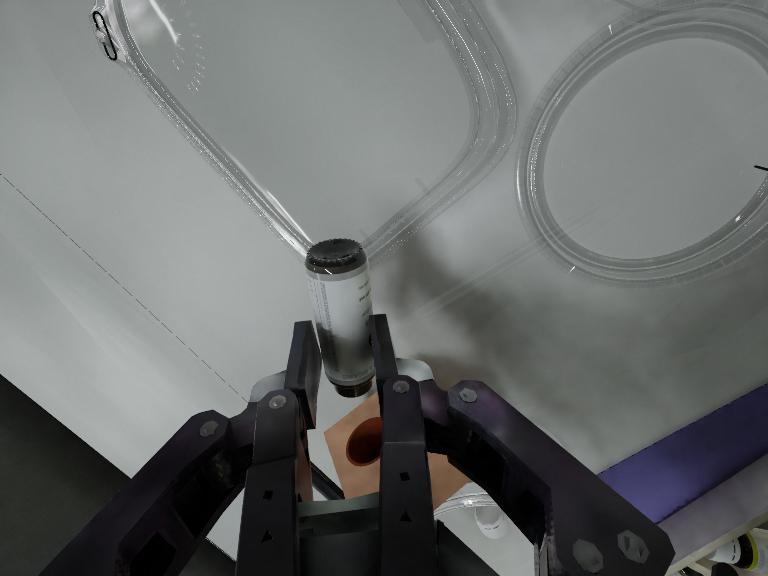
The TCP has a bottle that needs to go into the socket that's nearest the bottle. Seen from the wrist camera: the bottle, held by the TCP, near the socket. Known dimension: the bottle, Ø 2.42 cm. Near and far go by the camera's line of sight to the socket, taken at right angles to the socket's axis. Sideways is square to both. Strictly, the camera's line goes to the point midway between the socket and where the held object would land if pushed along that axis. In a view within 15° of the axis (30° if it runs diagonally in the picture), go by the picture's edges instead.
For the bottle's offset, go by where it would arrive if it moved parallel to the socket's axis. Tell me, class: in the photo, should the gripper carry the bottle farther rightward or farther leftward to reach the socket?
It should carry it farther leftward.
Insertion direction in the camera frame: [0.47, 0.75, 0.46]
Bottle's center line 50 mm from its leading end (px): [341, 294]
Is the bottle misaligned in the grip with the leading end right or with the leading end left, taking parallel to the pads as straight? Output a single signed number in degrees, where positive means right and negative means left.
0
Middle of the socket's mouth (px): [368, 440]
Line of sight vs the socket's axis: 46°
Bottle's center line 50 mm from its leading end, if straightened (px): [291, 305]
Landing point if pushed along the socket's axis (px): [390, 429]
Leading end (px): [353, 382]
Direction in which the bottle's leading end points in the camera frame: [0.06, 0.85, 0.53]
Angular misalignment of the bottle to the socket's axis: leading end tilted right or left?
Left
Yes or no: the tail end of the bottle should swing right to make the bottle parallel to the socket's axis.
No
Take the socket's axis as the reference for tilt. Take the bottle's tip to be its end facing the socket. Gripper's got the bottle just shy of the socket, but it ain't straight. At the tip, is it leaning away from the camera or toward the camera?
Away
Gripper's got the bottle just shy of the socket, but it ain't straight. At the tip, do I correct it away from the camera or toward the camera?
Toward
